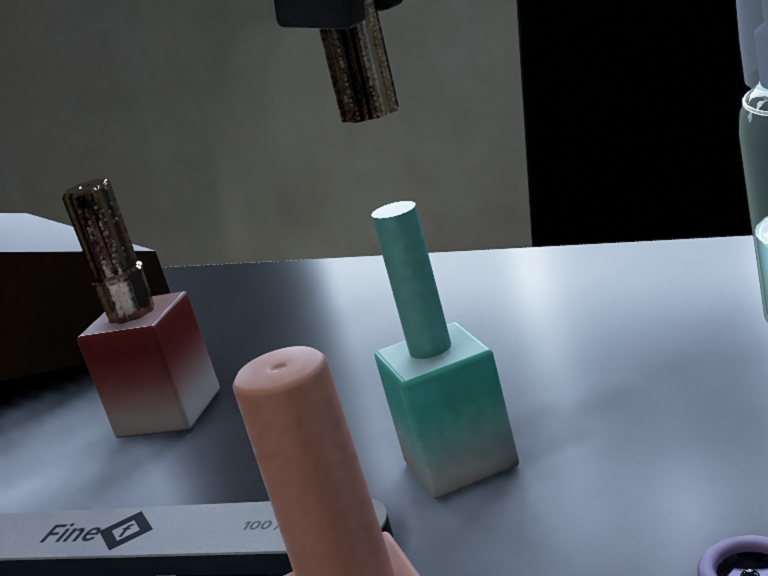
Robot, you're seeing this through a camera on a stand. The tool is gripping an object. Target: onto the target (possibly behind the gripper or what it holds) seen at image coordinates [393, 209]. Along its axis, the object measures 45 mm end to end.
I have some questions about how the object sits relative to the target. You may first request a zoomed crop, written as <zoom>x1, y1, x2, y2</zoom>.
<zoom>270, 0, 550, 280</zoom>
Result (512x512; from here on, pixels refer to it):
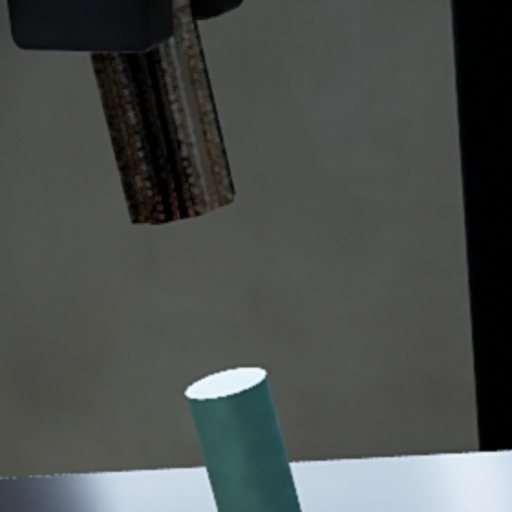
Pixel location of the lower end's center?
(183, 208)
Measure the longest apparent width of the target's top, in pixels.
83
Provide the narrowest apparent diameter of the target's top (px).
23
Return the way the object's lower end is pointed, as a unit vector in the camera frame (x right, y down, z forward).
[0.22, 0.91, 0.36]
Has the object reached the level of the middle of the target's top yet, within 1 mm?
No
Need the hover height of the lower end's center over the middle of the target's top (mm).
25
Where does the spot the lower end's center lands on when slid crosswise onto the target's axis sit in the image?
(180, 214)
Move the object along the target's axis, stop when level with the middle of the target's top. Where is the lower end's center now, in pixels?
(227, 375)
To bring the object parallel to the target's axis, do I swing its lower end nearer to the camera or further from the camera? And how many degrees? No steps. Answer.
0 degrees
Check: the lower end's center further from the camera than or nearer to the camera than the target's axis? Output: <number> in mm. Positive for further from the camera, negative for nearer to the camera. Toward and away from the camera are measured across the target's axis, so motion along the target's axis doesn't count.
4
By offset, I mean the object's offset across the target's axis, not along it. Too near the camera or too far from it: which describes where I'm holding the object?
Too far from it.
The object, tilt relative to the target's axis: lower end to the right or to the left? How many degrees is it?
1 degree left
